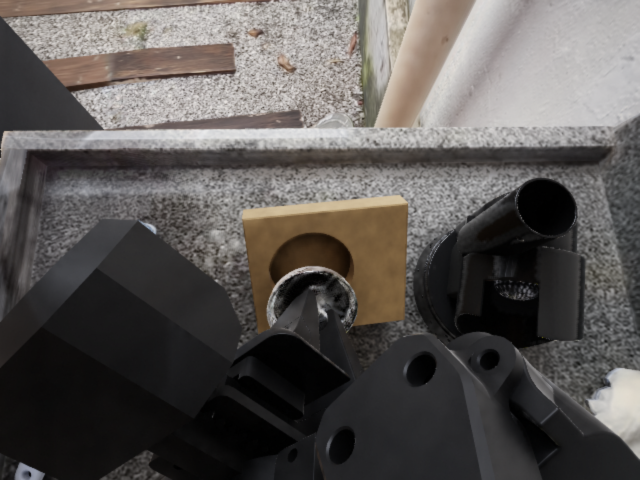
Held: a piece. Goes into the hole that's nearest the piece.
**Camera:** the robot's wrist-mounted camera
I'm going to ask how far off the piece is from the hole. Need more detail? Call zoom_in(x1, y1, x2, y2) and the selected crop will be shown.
zoom_in(190, 190, 380, 380)
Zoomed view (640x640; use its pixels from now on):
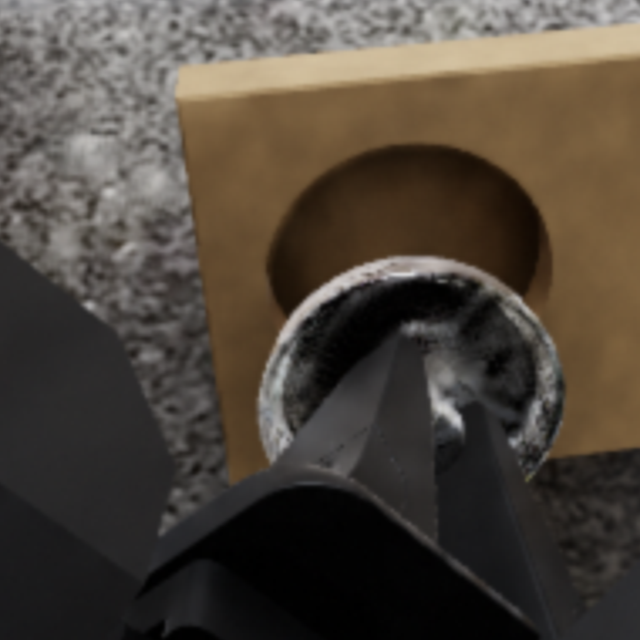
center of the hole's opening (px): (410, 277)
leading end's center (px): (408, 380)
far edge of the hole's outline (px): (436, 397)
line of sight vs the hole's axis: 28.0°
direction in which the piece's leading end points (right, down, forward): [-0.13, -0.39, 0.91]
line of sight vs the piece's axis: 32.9°
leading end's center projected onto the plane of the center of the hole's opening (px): (395, 318)
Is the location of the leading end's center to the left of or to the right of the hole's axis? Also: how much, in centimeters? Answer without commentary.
0.38 cm left
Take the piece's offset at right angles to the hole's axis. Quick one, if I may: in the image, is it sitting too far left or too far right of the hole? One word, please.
left
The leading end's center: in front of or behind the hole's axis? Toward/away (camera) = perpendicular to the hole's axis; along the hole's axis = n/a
behind
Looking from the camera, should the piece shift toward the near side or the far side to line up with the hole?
Near side
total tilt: 0.6°
